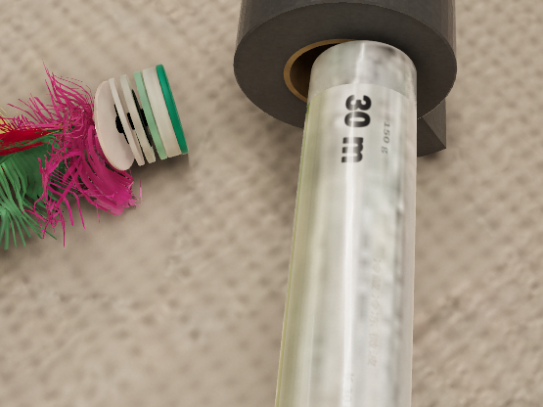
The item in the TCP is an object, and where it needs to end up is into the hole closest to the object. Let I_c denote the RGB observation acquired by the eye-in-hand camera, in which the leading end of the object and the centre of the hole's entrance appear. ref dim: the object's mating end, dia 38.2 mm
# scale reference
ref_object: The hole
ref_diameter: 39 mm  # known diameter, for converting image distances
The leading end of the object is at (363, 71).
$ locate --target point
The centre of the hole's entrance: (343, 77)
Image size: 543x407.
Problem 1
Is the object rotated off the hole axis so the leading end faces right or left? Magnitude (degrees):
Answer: right, 1 deg
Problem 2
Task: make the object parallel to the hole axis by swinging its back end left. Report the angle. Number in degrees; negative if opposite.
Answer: -1
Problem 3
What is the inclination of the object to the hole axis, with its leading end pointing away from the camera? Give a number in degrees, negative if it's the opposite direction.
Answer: 0
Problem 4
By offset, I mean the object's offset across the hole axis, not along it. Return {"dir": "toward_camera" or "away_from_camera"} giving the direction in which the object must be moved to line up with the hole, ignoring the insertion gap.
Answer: {"dir": "away_from_camera"}
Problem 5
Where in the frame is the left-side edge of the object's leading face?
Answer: (311, 69)
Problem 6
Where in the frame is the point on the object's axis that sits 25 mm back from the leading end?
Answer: (359, 132)
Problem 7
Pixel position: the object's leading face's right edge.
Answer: (416, 74)
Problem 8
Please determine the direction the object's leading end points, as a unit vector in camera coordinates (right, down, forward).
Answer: [0.10, -0.91, 0.40]
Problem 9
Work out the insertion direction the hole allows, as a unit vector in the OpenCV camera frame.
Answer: [0.08, -0.91, 0.40]
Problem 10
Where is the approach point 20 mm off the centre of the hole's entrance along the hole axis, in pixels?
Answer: (340, 124)
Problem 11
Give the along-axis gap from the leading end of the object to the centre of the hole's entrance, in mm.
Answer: 1.6 mm
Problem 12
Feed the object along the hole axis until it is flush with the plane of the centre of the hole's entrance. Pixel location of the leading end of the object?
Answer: (363, 68)
